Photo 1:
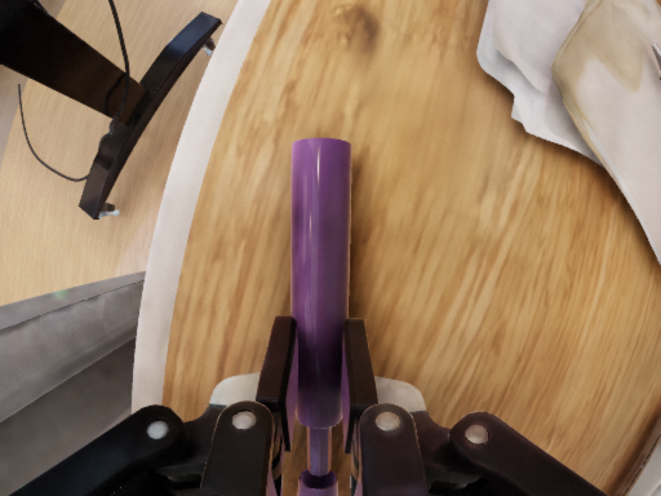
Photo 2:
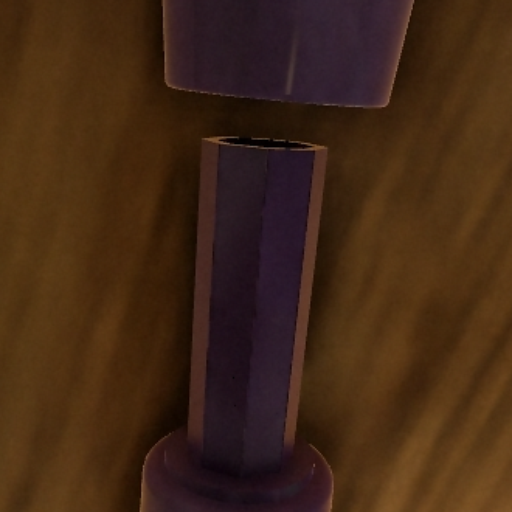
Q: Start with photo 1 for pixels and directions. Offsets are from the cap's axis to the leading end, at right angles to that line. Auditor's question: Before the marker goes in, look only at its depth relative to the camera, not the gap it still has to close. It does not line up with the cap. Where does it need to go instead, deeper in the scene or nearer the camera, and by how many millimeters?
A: Nearer the camera, 2.0 mm
